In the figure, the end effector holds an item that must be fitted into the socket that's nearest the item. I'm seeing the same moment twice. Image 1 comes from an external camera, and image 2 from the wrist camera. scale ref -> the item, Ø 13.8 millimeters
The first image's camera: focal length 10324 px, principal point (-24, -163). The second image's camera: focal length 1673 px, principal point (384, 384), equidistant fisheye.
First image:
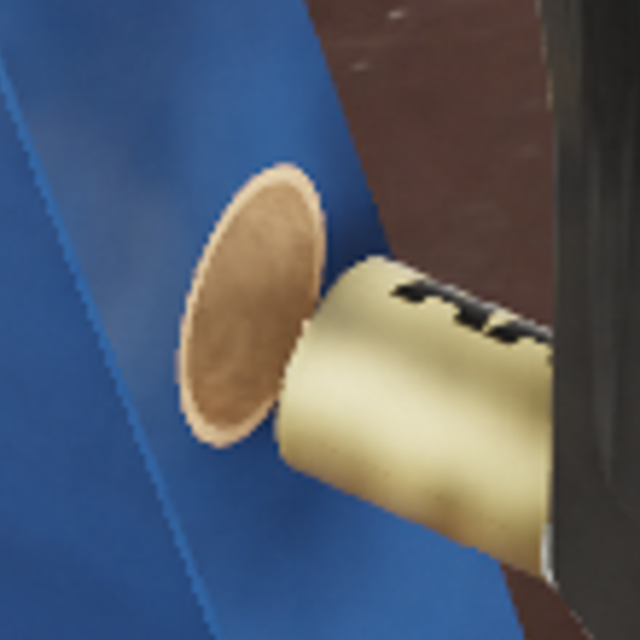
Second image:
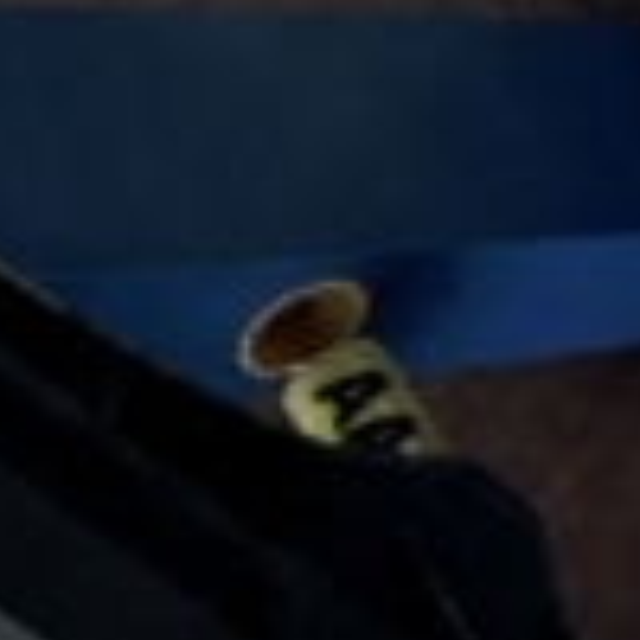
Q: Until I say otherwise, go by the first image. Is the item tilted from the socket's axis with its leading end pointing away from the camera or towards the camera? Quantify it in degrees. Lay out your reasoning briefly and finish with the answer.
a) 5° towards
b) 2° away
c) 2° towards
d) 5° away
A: If it were straight, the item would be seen about 65° from end-on
It's seen about 70° from end-on
Its tail end leans 70 - 65 = 5° away from the camera, so its leading end points towards the camera
=> a
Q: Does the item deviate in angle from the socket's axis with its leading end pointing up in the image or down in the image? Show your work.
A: Leading end at (330, 359)
10 mm back along its center line: (473, 423)
If it were straight, that would be at (475, 403)
The difference has a component of 19.9 px down in the image
At about 16.7 px/mm, that's 19.9 / 16.7 = 1.2 mm
Its tail end leans asin(1.2 / 10) = 7° that way, so its leading end points up in the image
=> Up
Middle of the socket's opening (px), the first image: (252, 305)
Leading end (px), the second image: (329, 370)
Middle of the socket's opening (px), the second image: (304, 330)
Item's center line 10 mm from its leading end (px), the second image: (372, 435)
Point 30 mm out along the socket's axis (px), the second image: (416, 524)
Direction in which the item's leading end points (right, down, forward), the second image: [-0.52, -0.78, 0.33]
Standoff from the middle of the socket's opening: 5.8 mm
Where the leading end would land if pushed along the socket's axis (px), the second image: (309, 335)
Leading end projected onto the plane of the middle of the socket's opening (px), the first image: (247, 335)
